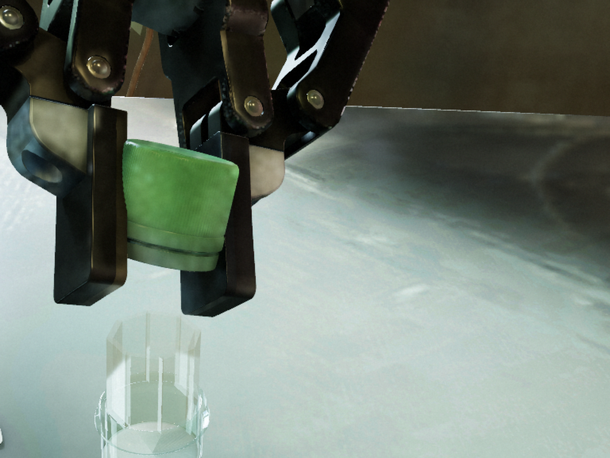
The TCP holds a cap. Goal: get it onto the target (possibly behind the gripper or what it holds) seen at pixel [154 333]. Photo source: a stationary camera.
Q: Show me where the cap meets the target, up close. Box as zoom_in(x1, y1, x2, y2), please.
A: zoom_in(0, 98, 360, 458)
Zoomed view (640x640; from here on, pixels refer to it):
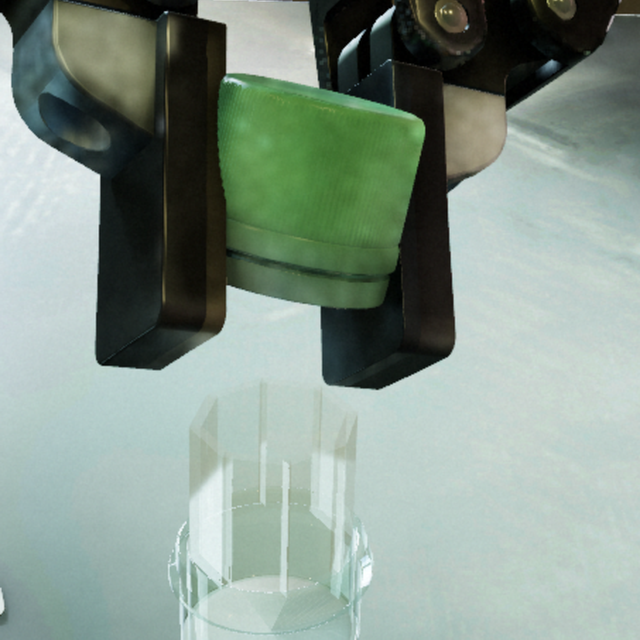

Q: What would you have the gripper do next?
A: Swing the cap's rear end 12° left and 16° closer to the camera, pivoting on its bottom. Shift the cap 3 mm closer to the camera. Then guide it straight on.
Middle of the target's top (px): (275, 418)
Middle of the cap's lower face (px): (282, 280)
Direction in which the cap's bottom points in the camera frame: [-0.24, 0.96, 0.11]
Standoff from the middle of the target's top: 18 mm
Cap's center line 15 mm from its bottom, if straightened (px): (284, 164)
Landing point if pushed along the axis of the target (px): (280, 405)
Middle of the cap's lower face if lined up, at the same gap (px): (277, 291)
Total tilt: 20°
